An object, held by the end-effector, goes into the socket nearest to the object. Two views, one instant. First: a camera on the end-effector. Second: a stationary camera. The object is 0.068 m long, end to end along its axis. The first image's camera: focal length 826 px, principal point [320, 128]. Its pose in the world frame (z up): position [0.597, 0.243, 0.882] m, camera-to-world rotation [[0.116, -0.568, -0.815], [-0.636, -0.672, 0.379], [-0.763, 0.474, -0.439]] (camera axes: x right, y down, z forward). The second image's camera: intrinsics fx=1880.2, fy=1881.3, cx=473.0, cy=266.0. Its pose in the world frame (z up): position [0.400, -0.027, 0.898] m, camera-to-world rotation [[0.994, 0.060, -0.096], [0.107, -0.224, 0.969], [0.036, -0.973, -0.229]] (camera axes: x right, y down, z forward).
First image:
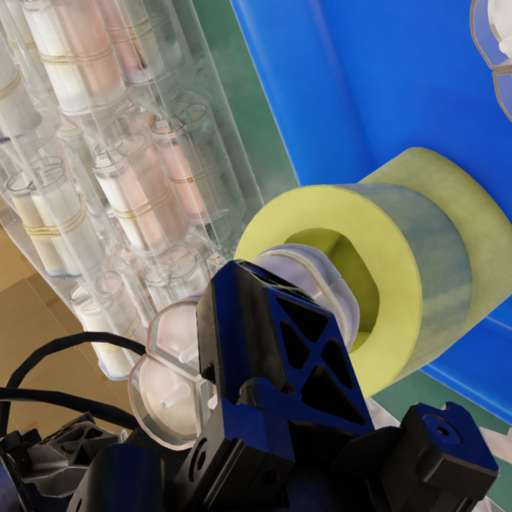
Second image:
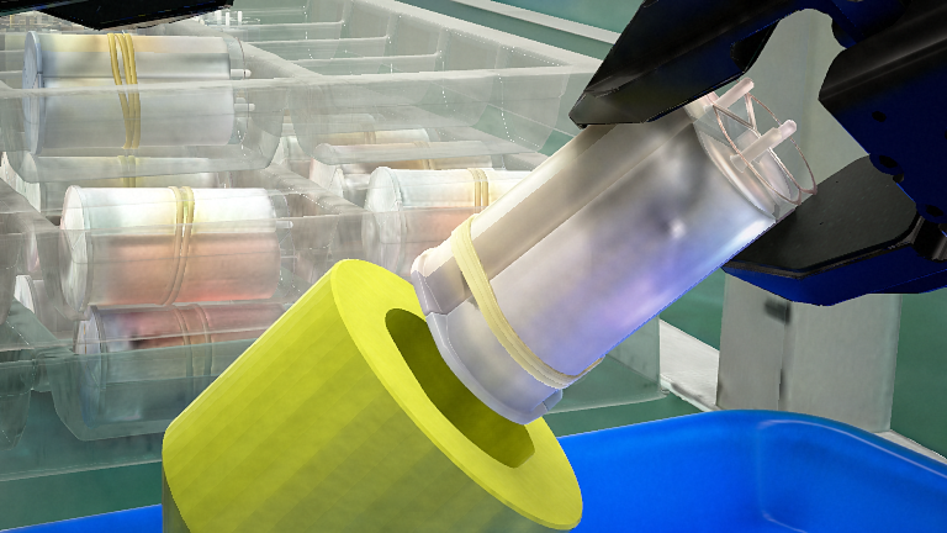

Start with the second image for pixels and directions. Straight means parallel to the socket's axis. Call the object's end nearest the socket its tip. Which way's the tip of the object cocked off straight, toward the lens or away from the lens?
Away
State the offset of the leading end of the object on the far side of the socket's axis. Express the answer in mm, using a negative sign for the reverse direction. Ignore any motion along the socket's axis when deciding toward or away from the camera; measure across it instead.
-1.1
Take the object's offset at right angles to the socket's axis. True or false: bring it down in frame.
True
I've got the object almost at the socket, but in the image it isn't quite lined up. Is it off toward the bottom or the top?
top
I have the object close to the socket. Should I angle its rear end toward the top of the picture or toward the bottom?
Top
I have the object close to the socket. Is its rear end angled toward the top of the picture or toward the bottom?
Bottom
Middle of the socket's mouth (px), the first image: [319, 294]
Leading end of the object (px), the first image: [295, 309]
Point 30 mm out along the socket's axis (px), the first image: [266, 308]
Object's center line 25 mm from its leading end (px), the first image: [263, 333]
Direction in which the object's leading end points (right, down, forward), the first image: [0.31, -0.04, 0.95]
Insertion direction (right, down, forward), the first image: [0.48, 0.04, 0.88]
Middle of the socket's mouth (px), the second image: [461, 388]
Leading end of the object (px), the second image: [484, 338]
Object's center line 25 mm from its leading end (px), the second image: [585, 259]
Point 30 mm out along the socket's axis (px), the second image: [578, 280]
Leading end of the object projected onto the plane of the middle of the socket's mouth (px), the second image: [446, 374]
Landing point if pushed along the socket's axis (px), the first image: [312, 304]
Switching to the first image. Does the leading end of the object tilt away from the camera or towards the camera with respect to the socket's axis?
Away
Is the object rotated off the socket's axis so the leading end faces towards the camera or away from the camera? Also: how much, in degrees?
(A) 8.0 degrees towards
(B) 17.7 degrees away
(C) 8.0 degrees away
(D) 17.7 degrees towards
C
